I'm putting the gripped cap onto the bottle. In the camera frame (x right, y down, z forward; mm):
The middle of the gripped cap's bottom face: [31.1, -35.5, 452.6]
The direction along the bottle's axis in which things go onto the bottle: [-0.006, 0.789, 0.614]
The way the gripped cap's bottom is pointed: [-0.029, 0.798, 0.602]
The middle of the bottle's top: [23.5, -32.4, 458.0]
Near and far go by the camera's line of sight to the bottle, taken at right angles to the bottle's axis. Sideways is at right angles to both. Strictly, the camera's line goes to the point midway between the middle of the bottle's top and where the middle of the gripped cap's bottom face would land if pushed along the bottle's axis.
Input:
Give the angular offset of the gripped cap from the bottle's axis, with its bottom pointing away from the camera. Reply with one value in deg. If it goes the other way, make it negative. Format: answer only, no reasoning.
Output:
-1

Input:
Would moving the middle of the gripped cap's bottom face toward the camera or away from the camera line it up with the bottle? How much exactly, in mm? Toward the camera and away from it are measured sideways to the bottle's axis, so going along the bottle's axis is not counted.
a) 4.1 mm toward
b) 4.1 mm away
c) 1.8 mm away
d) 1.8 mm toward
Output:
c

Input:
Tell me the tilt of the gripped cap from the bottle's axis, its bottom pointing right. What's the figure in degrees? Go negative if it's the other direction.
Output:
-1

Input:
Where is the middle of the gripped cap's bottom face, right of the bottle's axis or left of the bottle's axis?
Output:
Right
